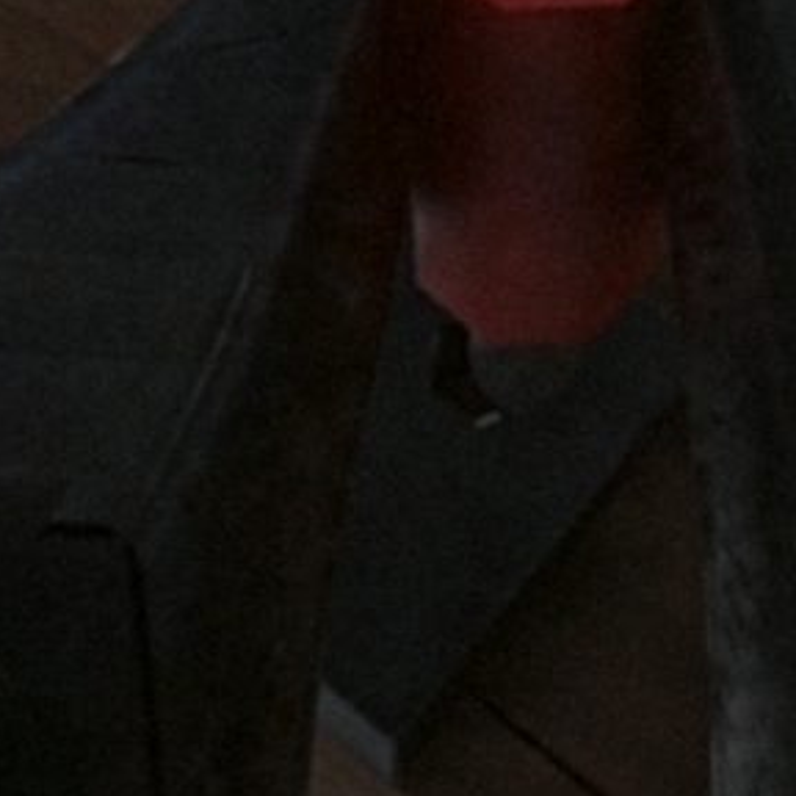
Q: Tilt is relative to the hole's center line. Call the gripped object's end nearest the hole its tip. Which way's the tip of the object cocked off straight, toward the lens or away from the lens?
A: Away

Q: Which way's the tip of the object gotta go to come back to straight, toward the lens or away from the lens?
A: Toward

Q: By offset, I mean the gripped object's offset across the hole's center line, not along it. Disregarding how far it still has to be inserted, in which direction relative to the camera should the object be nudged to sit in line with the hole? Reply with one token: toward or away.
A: away

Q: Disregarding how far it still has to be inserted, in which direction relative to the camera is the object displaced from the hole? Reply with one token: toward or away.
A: toward

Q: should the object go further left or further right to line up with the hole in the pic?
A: further left
